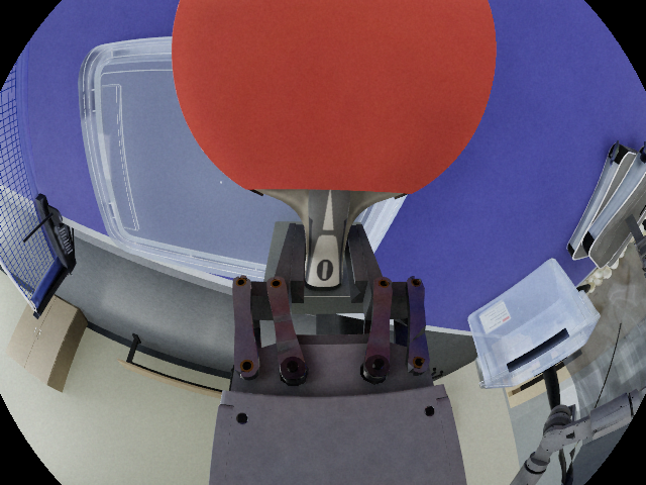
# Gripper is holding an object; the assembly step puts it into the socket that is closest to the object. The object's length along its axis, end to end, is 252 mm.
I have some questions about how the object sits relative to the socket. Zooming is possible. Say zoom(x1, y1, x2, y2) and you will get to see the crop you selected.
zoom(200, 110, 420, 330)
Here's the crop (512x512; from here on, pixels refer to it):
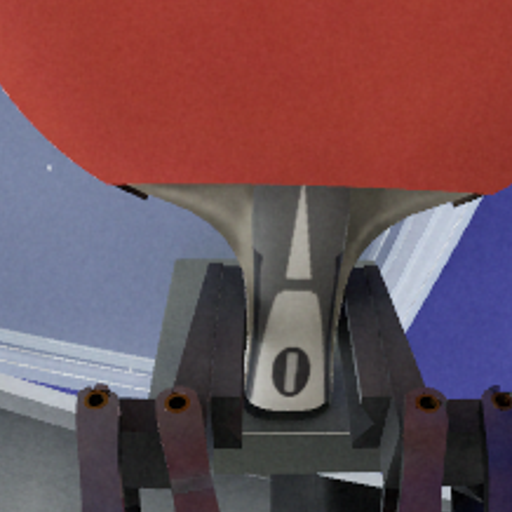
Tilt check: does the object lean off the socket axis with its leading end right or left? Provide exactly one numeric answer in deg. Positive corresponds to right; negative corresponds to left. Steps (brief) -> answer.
Leading end at [287, 384]
50 mm back along its center line: [293, 300]
If it were straight, that would be at [290, 285]
The difference has a component of 3.6 px right
At about 3.14 px/mm, that's 3.6 / 3.14 = 1.1 mm
Its back end leans asin(1.1 / 50) = 1° that way, so its leading end points left
Answer: -1
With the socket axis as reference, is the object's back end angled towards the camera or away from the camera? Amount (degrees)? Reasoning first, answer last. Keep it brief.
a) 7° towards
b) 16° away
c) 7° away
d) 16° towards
Leading end at [287, 384]
50 mm back along its center line: [293, 300]
If it were straight, that would be at [290, 285]
The difference has a component of 13.4 px towards the camera
At about 2.06 px/mm, that's 13.4 / 2.06 = 6.5 mm
Its back end leans asin(6.5 / 50) = 7° that way, so its leading end points away from the camera
Answer: a
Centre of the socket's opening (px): [285, 394]
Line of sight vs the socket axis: 39°
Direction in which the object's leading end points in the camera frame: [-0.04, 0.64, 0.77]
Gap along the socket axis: 2.2 mm
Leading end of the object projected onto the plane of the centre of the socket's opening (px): [287, 388]
